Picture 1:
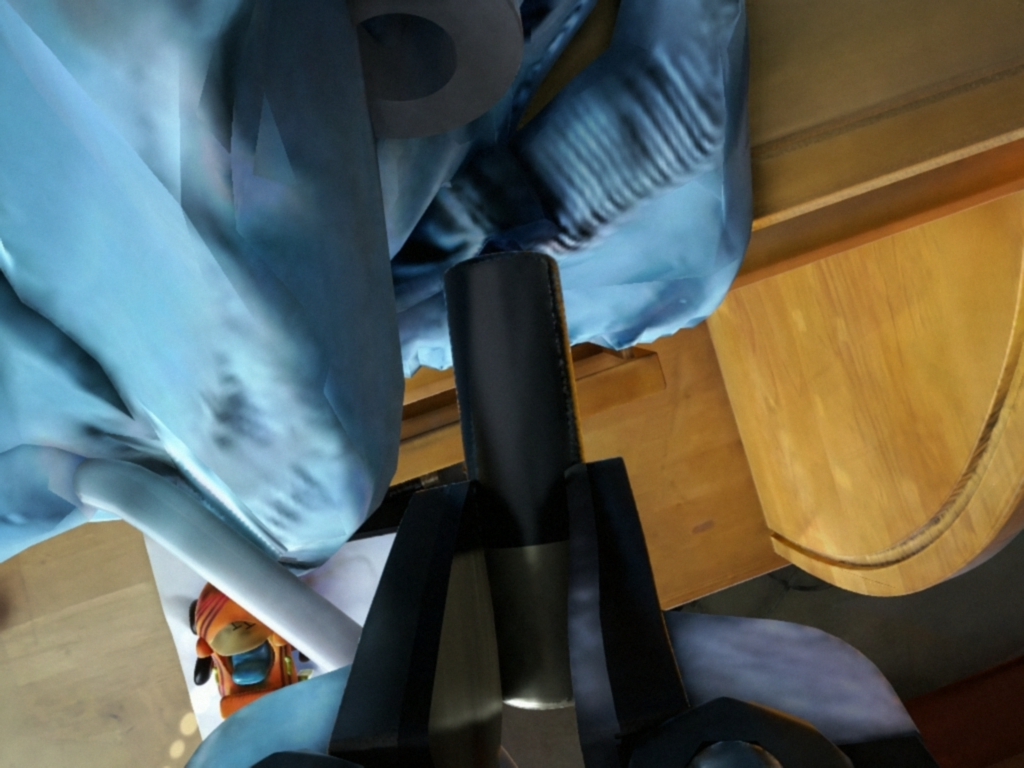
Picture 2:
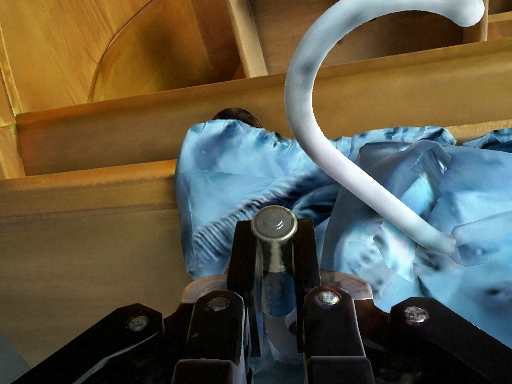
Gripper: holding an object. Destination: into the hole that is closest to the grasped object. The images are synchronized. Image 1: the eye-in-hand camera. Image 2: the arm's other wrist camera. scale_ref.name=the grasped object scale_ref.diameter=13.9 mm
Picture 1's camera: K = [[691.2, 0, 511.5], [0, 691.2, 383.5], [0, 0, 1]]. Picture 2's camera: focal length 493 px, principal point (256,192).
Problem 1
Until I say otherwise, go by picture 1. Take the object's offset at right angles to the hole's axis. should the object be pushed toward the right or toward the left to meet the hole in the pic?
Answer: toward the left
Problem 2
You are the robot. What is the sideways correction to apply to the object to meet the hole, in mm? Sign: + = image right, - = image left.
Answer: -10 mm
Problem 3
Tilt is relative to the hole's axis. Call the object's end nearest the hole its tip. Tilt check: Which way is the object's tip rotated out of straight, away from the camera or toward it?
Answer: The tip is rotated 12° toward the camera.
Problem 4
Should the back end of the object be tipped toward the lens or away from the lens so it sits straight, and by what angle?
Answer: Toward the lens, 12°
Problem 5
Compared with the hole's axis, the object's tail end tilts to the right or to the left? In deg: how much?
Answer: right, 1°
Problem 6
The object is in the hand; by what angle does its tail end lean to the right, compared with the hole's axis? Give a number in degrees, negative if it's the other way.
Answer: 1
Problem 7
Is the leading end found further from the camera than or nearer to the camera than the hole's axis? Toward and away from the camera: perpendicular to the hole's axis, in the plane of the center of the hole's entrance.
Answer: nearer
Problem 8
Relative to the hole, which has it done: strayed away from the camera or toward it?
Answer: toward
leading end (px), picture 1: (499,266)
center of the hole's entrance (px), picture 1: (399,60)
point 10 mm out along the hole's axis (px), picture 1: (405,123)
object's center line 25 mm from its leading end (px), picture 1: (527,476)
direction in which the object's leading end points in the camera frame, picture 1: [-0.13, -0.99, 0.08]
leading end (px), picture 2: (278,301)
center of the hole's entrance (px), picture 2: (304,319)
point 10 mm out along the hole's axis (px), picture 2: (304,313)
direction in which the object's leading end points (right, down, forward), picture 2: [0.06, 0.65, 0.76]
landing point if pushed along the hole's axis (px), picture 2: (280,323)
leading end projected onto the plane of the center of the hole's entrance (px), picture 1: (470,40)
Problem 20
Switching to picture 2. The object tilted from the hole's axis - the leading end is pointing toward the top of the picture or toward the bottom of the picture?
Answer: down
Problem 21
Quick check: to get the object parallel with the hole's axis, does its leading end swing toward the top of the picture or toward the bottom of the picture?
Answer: up
